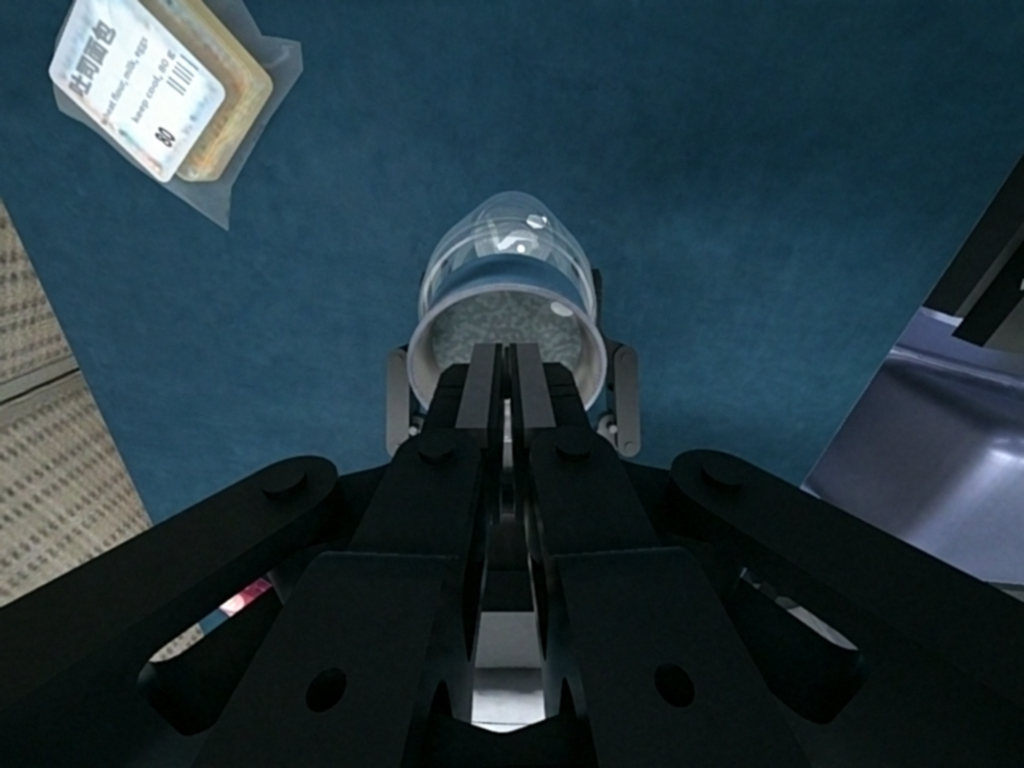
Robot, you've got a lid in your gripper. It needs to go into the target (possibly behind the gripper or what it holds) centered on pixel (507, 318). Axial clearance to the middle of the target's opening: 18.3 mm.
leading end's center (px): [507, 330]
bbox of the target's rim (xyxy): [428, 235, 586, 387]
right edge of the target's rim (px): [585, 324]
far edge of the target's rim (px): [503, 387]
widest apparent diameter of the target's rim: 158 px
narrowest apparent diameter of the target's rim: 149 px
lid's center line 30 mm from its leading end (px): [506, 397]
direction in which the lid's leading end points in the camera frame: [-0.01, -0.65, 0.76]
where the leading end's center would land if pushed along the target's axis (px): [508, 311]
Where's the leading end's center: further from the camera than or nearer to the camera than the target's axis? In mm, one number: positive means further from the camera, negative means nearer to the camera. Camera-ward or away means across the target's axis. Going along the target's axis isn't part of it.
-2.9
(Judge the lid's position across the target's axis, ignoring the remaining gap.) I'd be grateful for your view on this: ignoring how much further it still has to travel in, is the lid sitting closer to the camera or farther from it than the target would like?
closer
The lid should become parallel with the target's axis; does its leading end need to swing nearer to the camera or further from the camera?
further
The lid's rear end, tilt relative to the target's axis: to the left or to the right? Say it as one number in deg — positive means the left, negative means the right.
-2
